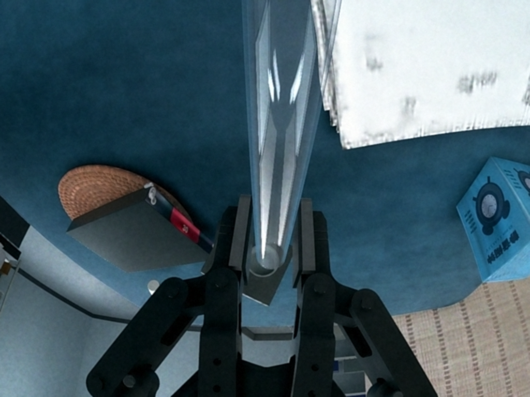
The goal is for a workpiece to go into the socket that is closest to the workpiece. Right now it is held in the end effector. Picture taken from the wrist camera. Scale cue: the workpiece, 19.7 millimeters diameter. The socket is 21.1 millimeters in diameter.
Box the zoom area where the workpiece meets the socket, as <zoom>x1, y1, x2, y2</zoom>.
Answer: <zoom>210, 200, 310, 300</zoom>
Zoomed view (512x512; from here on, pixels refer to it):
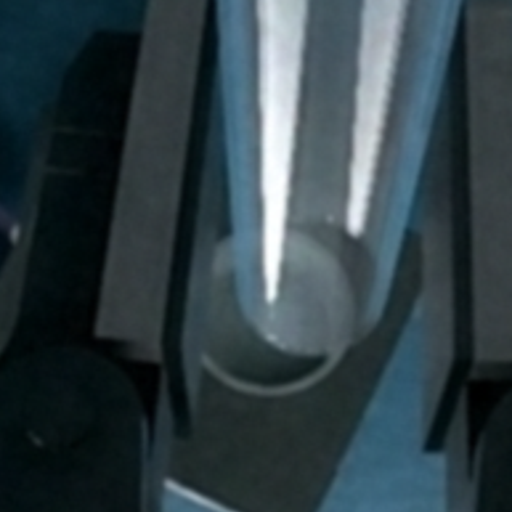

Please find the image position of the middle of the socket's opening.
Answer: (269, 310)

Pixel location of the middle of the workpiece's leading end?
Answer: (312, 285)

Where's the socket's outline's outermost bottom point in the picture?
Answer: (269, 386)

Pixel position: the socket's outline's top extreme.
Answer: (269, 235)

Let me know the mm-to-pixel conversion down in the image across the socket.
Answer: 7.2

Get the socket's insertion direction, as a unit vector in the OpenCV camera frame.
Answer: [-0.06, 0.37, 0.93]

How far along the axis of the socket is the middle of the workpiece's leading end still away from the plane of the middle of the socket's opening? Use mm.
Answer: Hard to tell from nearly end-on: probably 3 to 24 mm. A side view would help.

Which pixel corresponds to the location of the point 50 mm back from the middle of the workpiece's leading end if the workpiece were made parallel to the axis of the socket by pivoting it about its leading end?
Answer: (351, 196)

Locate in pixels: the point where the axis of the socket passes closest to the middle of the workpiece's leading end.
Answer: (272, 300)

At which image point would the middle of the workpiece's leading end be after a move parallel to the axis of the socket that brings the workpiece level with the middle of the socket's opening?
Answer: (307, 295)

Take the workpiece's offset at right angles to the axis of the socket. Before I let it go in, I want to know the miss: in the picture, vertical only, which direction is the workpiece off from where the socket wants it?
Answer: Up

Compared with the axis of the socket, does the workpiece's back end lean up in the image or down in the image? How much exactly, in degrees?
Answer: up, 8°

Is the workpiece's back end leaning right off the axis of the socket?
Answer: no
